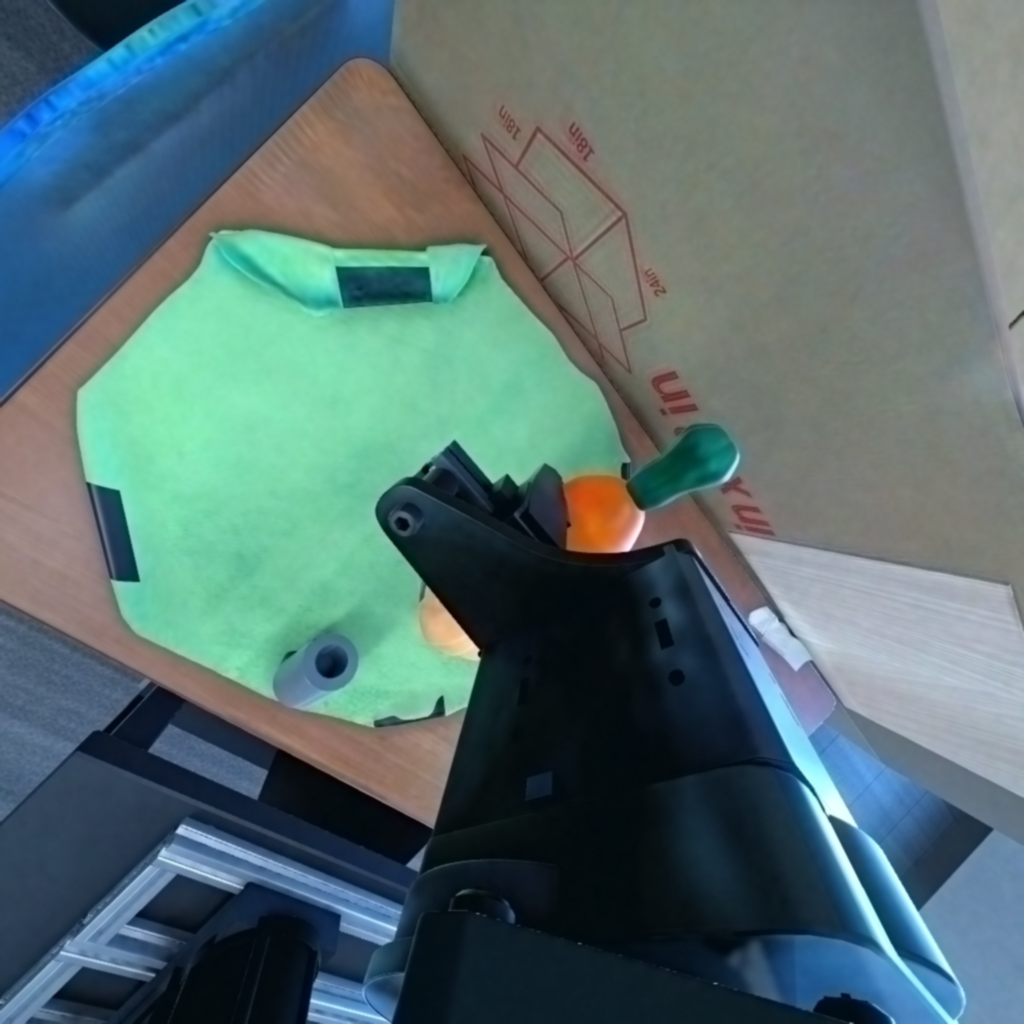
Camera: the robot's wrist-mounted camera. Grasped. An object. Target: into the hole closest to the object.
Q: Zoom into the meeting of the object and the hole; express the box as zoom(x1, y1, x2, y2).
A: zoom(280, 520, 490, 730)
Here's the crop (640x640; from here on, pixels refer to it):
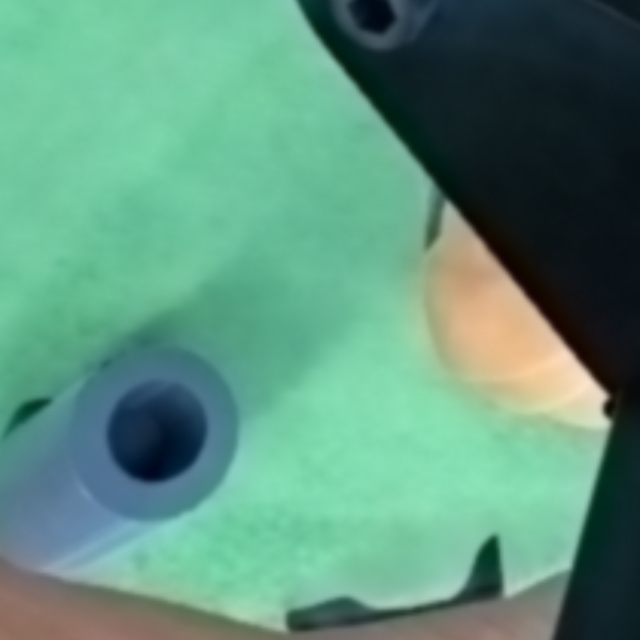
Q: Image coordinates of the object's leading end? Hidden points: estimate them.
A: (495, 249)
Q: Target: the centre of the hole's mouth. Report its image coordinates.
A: (158, 429)
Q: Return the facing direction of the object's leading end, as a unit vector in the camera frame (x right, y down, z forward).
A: [-0.71, 0.49, 0.51]
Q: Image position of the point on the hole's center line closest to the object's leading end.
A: (470, 236)
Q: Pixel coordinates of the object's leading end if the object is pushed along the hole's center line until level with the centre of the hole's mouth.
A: (180, 437)
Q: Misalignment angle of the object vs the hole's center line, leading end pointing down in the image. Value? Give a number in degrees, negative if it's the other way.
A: 0
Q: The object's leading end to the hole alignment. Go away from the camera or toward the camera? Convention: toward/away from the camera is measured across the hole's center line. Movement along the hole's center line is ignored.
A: toward
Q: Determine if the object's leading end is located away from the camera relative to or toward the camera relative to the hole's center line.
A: away
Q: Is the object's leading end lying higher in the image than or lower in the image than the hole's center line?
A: lower
